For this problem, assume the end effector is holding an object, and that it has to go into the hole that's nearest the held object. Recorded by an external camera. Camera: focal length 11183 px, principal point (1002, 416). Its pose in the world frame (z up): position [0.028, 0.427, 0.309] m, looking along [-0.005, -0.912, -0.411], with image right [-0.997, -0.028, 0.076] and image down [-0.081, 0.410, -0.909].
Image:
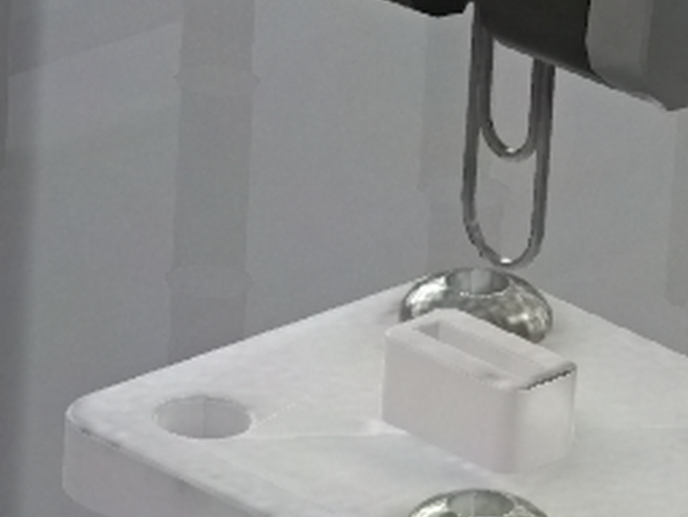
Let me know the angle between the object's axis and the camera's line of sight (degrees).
68°
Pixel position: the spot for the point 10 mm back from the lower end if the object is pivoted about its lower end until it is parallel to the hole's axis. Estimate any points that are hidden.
(508, 128)
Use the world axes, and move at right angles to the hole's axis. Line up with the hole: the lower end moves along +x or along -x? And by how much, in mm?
+x, 0.9 mm
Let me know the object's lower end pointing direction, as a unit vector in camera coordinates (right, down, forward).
[-0.08, 0.92, 0.38]
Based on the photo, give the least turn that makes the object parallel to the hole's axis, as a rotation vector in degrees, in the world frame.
[-2, 0, 0]
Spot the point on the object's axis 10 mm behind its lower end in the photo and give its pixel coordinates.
(508, 126)
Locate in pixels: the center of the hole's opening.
(480, 348)
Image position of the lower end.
(499, 270)
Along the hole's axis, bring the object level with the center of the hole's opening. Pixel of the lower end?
(494, 348)
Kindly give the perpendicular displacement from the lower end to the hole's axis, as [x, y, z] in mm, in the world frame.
[0.9, 0.2, 0.0]
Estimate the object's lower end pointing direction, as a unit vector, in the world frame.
[0.00, 0.03, -1.00]
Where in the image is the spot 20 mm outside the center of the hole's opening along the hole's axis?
(498, 64)
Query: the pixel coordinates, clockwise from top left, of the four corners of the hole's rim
(415, 328), (439, 319), (546, 368), (521, 377)
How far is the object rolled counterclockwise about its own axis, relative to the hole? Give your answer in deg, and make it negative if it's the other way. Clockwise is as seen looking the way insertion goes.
-4
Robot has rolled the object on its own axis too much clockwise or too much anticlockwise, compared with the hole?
clockwise
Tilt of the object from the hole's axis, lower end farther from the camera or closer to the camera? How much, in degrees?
Closer, 2°
